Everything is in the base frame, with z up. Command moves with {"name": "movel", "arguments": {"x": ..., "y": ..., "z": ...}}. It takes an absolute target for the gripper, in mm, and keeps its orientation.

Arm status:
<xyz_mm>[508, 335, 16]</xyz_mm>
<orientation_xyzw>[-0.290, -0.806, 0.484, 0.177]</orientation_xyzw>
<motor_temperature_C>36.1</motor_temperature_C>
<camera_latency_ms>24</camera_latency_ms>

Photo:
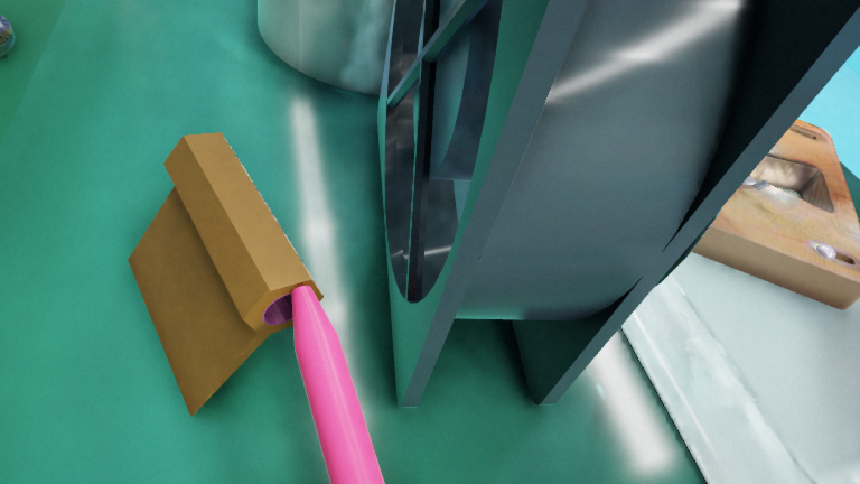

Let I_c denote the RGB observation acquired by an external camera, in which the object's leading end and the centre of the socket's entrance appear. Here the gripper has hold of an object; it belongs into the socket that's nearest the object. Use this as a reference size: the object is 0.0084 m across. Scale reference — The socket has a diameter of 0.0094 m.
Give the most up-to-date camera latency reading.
24 ms
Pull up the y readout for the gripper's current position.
335
